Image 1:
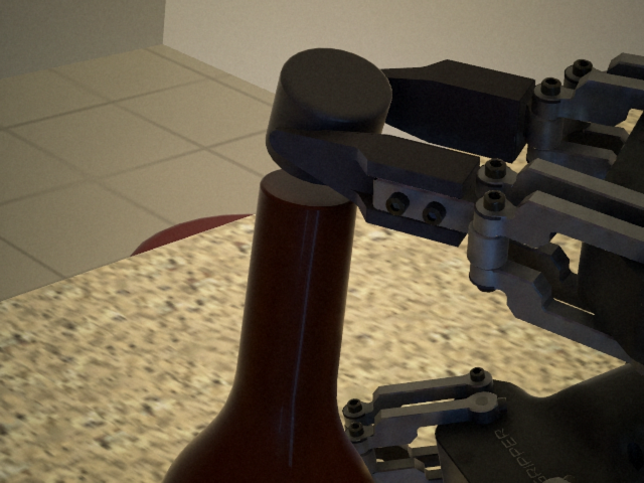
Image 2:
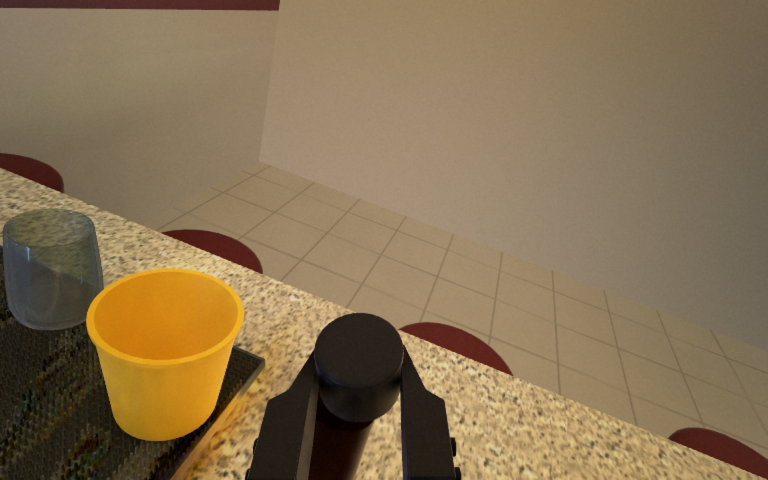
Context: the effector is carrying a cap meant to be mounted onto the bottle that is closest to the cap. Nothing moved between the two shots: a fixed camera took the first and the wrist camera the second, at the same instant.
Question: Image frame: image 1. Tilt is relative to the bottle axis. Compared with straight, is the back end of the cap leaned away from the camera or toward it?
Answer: Toward the camera
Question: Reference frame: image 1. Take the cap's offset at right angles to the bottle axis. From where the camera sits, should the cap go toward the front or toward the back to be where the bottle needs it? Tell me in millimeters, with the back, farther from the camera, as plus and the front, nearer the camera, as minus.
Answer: -3.8 mm
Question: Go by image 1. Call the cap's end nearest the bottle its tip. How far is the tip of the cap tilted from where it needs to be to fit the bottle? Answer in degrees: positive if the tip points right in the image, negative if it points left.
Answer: -6°
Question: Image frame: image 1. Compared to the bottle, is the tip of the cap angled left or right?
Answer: Left.
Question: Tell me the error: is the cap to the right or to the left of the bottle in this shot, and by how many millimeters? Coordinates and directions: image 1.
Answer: To the right, 1.5 millimeters
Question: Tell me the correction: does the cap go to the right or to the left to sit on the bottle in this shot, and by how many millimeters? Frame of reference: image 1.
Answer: To the left, 1.5 millimeters
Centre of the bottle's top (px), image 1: (309, 186)
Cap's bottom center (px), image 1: (319, 147)
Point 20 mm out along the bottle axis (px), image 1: (317, 120)
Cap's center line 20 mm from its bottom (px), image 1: (334, 92)
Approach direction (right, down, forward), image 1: [-0.11, 0.89, 0.44]
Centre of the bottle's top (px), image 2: (343, 399)
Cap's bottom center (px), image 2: (360, 383)
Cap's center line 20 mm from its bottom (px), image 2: (359, 353)
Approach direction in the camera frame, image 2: [-0.26, 0.83, 0.49]
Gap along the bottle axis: 10.4 mm
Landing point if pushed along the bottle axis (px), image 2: (353, 401)
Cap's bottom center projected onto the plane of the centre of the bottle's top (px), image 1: (315, 181)
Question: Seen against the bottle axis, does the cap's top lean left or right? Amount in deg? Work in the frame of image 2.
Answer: Left, 11°
